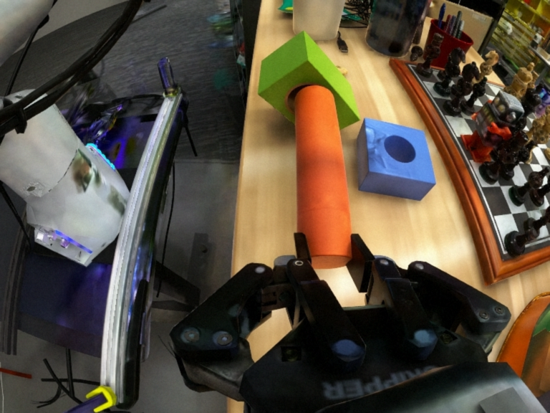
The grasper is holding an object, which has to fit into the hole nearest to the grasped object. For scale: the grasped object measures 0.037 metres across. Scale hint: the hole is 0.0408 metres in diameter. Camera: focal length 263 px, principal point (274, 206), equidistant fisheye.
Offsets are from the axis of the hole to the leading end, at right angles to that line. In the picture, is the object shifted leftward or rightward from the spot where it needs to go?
It's shifted rightward.
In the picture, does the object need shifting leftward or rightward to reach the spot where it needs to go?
It needs shifting leftward.
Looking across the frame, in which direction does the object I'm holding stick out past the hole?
To the right.
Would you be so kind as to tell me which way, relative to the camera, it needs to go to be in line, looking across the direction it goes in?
Away from the camera
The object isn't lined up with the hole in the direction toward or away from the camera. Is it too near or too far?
Too near
